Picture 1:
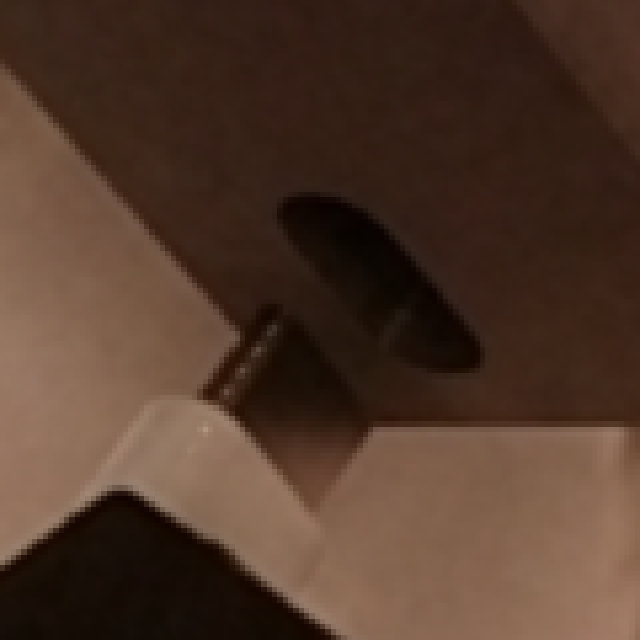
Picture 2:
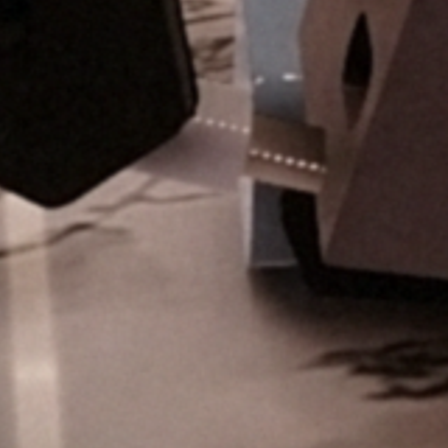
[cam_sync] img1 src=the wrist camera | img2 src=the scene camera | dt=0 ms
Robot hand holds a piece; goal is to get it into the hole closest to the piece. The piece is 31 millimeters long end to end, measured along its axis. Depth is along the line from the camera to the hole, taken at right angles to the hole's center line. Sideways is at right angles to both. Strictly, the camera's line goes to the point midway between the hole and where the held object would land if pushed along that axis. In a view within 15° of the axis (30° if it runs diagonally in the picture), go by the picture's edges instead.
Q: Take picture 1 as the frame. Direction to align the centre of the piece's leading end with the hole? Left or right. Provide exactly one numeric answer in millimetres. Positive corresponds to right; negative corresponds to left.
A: +0.3
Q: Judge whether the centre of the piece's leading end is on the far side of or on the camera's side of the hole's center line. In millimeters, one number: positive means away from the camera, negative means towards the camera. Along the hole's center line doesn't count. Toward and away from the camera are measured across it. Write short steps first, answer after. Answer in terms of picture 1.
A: Picture 1: leading end at (317, 367), hole at (379, 285)
Picture 2: leading end at (321, 160), hole at (356, 71)
Let g be the gap along the axis, d the offset away from picture 1's camera, and s the offset to the right in picture 1
s ≈ -0.3 mm
In picture 1 it looks 4.8 mm out along the axis: 0.89 g + 0.46 d = 4.8
In picture 2 it looks 7.6 mm across the axis (down is positive): 1.0 d - 0.04 s = 7.6
Solving: g = 1.5 mm, d = 7.6 mm
Answer: +7.6
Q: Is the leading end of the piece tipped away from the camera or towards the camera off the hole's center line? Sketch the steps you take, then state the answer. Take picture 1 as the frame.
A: Leading end at (317, 367)
10 mm back along its center line: (209, 524)
If it were straight, that would be at (205, 534)
The difference has a component of 8.9 px towards the camera
At about 8.45 px/mm, that's 8.9 / 8.45 = 1.1 mm
Its rear end leans asin(1.1 / 10) = 6° that way, so its leading end points away from the camera
Answer: Away
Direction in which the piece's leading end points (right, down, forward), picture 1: [0.50, -0.62, 0.61]
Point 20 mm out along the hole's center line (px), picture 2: (127, 45)
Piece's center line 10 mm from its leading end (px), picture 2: (211, 135)
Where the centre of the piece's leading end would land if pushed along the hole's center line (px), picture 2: (337, 162)
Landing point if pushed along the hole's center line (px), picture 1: (333, 344)
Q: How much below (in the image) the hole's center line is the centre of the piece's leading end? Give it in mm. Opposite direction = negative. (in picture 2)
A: +7.6
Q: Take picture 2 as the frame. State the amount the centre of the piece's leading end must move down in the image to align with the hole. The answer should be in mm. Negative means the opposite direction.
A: -7.6
